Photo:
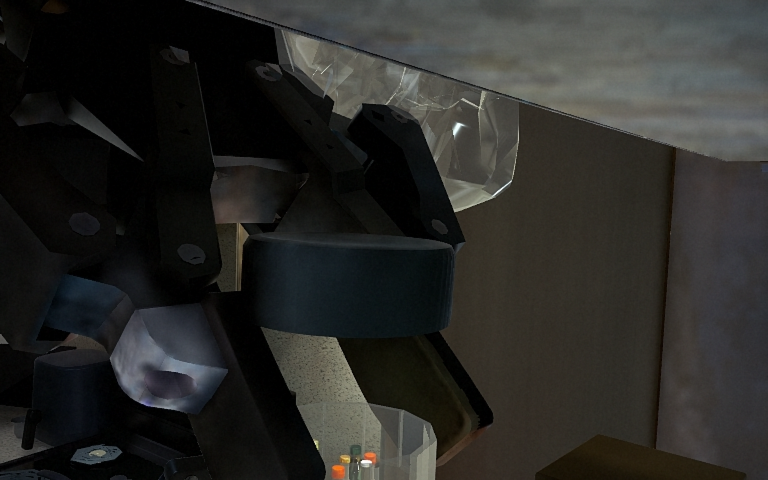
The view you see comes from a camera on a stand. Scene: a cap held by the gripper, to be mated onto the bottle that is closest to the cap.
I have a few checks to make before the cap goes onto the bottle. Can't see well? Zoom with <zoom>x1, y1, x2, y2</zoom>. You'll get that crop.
<zoom>200, 140, 530, 470</zoom>
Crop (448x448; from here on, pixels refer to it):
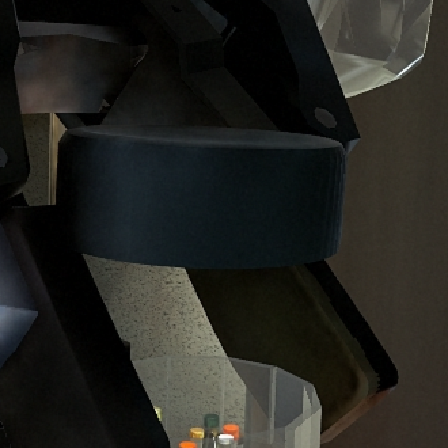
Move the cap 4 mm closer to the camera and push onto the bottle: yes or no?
Yes. It's already straight, so go ahead.
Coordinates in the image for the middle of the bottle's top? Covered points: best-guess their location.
(196, 393)
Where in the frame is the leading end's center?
(198, 239)
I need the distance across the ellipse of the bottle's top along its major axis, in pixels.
245
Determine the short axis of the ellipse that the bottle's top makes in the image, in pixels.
87
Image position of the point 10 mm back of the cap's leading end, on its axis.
(201, 171)
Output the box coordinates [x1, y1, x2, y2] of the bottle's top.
[73, 355, 319, 442]
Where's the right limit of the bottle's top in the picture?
(320, 396)
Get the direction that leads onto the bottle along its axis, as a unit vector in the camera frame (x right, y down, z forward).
[-0.04, 1.00, 0.08]
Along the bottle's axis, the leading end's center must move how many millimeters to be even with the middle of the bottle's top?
21 mm
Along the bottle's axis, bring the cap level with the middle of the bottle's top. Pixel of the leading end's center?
(192, 384)
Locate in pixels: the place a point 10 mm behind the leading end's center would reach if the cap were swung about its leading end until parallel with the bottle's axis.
(200, 171)
